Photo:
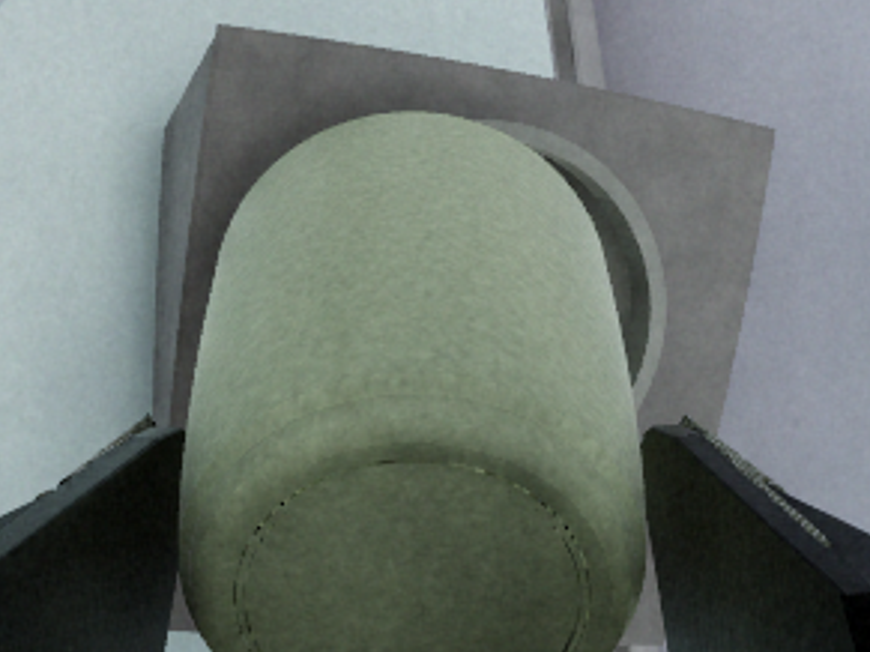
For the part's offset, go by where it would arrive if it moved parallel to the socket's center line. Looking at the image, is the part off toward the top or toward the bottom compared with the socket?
It's off toward the top of the image.
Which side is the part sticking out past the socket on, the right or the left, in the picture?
left
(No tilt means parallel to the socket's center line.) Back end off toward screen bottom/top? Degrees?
Toward screen bottom, 11°
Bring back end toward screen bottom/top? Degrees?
Toward screen top, 11°
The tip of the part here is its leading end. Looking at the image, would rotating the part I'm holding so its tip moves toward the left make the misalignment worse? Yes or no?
No
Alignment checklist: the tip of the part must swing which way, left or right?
left
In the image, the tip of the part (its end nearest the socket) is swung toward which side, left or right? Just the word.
right
